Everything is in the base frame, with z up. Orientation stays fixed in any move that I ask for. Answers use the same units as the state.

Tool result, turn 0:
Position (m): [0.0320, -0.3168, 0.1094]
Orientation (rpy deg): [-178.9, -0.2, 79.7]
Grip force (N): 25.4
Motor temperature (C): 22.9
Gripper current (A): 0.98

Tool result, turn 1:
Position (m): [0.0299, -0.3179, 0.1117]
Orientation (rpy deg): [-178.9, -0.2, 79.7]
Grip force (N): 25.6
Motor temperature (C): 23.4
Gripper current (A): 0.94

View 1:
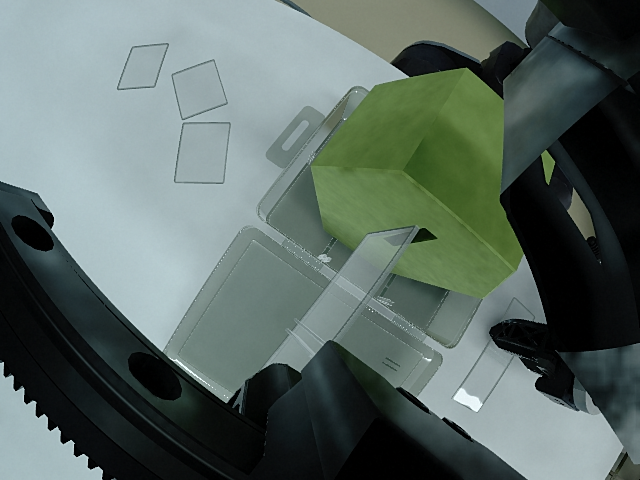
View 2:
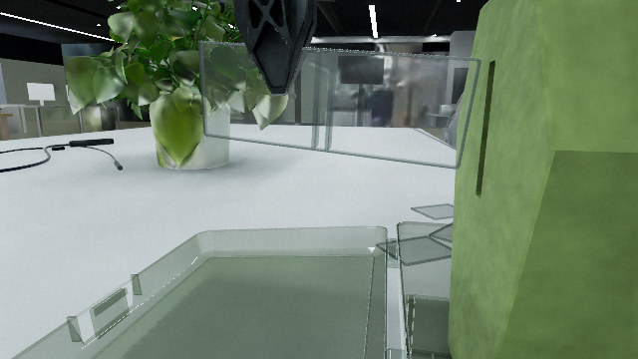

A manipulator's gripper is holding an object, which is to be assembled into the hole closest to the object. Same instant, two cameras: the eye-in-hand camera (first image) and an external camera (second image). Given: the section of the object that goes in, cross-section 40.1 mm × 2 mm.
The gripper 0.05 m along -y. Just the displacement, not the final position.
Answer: [0.0000, -0.0500, 0.0000]
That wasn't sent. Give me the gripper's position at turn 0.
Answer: [0.0320, -0.3168, 0.1094]
